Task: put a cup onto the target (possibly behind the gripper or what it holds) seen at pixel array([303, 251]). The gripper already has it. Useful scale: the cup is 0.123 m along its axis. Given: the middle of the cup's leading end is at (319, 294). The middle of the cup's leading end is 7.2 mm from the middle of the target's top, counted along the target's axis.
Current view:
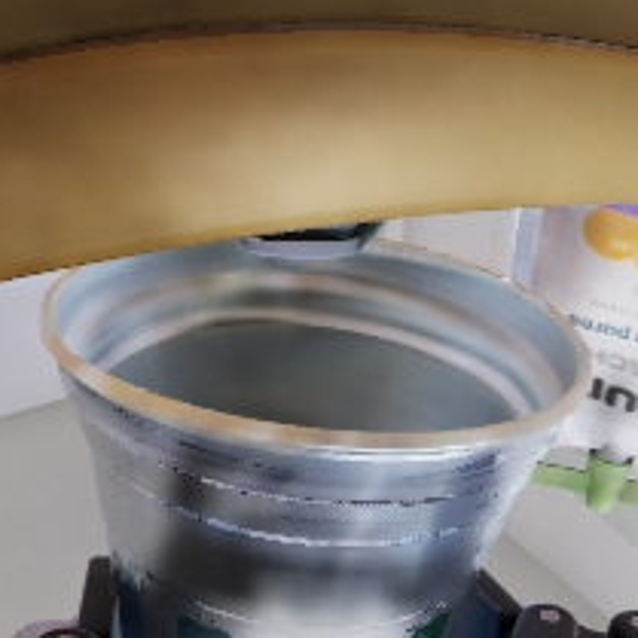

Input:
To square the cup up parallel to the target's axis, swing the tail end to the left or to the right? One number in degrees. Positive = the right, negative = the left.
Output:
5

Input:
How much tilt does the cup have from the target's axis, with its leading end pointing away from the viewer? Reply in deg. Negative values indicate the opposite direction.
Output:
2

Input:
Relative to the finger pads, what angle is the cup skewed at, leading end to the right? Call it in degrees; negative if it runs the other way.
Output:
0

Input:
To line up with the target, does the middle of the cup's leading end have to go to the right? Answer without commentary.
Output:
no

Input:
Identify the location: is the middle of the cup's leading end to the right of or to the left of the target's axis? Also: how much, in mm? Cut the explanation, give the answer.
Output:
3 mm right
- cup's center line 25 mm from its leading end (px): (307, 419)
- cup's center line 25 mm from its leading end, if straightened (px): (318, 417)
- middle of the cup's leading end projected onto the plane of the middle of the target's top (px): (319, 254)
